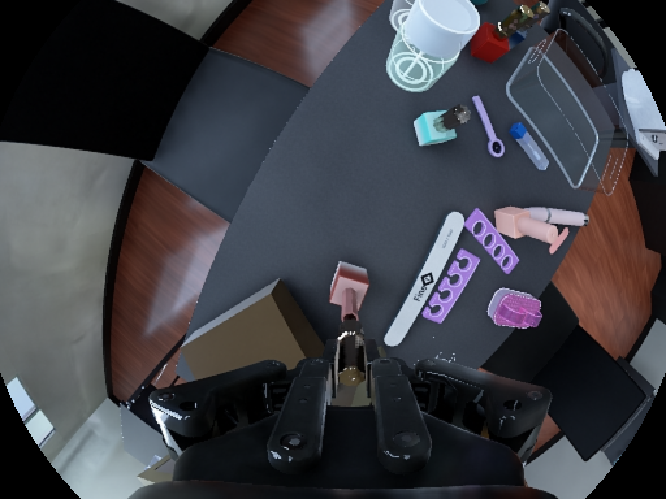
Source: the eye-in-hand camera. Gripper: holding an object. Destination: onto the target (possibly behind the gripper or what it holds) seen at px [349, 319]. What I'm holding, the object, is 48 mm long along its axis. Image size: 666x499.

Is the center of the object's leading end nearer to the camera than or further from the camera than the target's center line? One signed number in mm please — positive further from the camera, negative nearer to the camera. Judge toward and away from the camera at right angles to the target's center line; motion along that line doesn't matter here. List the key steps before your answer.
Leading end at (350, 328), target at (349, 319)
Gap along the axis ≈ 16.8 mm
Pushed straight on, it lands at (350, 316)
Its miss has a component of 3.1 px nearer to the camera
Scale that way ≈ 1.1 px/mm
Offset = 3.1 / 1.1 = 2.8 mm
So: -2.8
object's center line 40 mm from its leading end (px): (351, 368)
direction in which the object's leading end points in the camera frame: [0.05, -0.29, 0.96]
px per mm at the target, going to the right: 1.3
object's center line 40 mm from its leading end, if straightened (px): (351, 367)
